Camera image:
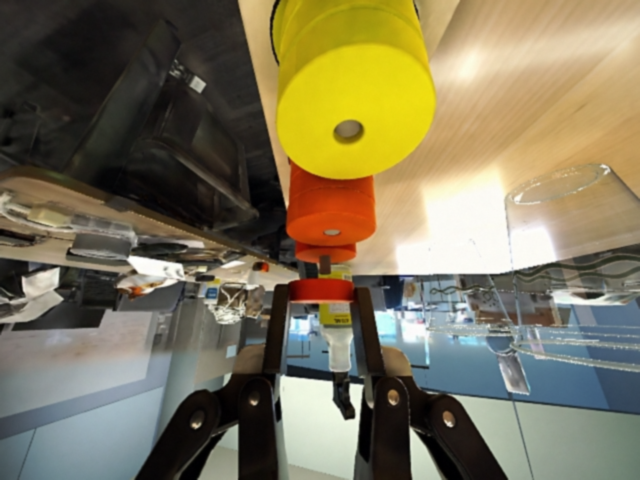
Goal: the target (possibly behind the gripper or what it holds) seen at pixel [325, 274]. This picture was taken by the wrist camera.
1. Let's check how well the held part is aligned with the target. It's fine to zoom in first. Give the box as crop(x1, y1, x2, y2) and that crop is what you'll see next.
crop(260, 220, 370, 330)
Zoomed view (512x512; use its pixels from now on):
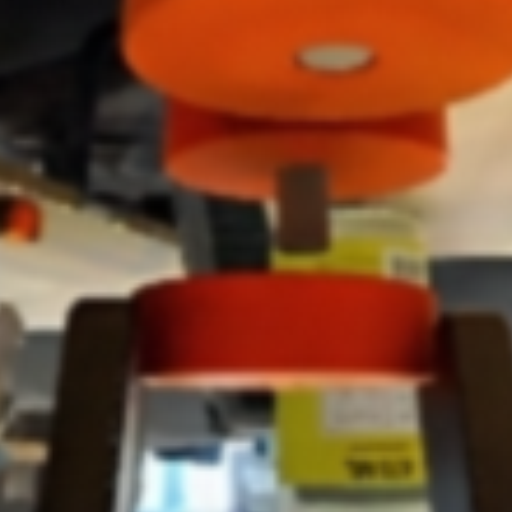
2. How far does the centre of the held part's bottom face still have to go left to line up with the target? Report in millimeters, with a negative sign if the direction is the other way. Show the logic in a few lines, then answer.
Leading end at (282, 294), target at (303, 251)
Gap along the axis ≈ 5.7 mm
Pushed straight on, it lands at (282, 248)
Its miss has a component of 20.9 px left
Scale that way ≈ 7.99 px/mm
Offset = 20.9 / 7.99 = 2.6 mm
=> -2.6
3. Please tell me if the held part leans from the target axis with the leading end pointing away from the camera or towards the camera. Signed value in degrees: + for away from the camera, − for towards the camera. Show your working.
If it were straight, the held part would be seen about 83° from end-on
It's seen about 82° from end-on
Its rear end leans 83 - 82 = 1° towards the camera, so its leading end points away from the camera
=> 1
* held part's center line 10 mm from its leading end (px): (283, 380)
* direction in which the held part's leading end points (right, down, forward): [0.00, -0.94, 0.33]
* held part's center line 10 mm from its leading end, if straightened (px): (283, 380)
